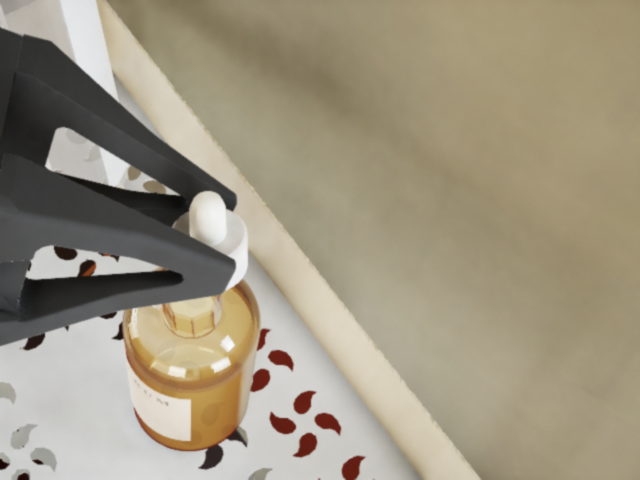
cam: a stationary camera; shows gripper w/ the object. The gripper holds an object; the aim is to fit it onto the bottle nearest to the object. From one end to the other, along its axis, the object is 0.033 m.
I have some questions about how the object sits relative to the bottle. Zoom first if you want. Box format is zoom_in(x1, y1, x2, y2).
zoom_in(80, 160, 270, 350)
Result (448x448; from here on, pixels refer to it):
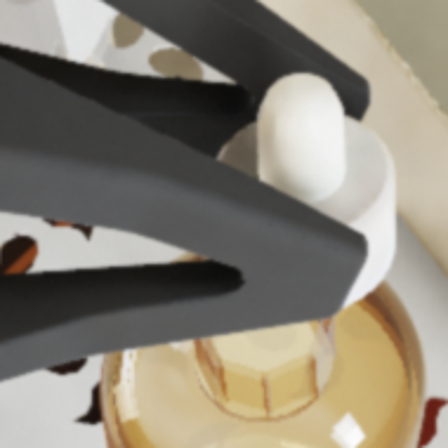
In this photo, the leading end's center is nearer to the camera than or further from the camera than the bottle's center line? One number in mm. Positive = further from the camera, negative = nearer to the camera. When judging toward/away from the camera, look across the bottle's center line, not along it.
-0.9
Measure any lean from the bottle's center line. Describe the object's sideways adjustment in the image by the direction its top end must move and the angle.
Right, 2°
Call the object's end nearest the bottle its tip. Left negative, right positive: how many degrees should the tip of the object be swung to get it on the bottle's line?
-2°
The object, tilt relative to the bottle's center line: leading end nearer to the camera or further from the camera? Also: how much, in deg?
Nearer, 11°
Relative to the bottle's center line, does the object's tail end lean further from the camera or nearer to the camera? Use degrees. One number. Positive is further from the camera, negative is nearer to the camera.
11
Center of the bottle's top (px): (262,317)
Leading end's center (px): (304,245)
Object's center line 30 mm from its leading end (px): (288,93)
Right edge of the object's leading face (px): (395,237)
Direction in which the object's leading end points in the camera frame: [0.00, 0.65, 0.76]
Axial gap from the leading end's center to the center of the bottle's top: 22.4 mm
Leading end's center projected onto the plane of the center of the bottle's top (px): (308,319)
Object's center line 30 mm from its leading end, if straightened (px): (299,131)
